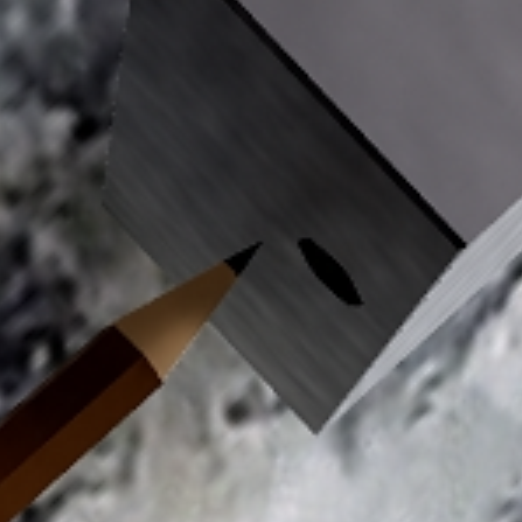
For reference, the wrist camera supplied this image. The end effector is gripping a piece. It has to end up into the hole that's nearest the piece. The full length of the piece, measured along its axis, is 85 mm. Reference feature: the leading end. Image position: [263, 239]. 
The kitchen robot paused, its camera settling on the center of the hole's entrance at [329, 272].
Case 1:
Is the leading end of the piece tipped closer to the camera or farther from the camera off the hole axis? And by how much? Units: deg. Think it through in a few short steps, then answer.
If it were straight, the piece would be seen about 75° from end-on
It's seen about 75° from end-on
Its tail end leans 75 - 75 = 0°
Answer: 0°
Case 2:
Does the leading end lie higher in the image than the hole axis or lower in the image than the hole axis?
Higher
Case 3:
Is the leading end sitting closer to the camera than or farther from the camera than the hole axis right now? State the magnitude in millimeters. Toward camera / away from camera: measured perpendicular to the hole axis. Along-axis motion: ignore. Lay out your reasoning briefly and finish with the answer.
Leading end at [263, 239], hole at [329, 272]
Gap along the axis ≈ 1.7 mm
Pushed straight in, it lands at [278, 227]
Its miss has a component of 8.7 px farther from the camera
Scale that way ≈ 3.15 px/mm
Offset = 8.7 / 3.15 = 2.8 mm
Answer: 2.8 mm farther
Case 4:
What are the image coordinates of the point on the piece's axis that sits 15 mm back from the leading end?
[134, 355]
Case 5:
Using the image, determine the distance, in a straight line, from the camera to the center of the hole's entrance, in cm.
18.7 cm
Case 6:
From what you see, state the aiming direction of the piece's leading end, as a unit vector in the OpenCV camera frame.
[0.73, -0.66, 0.19]
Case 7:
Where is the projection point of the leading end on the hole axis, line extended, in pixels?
[315, 285]
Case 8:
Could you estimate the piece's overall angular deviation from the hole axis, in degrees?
0
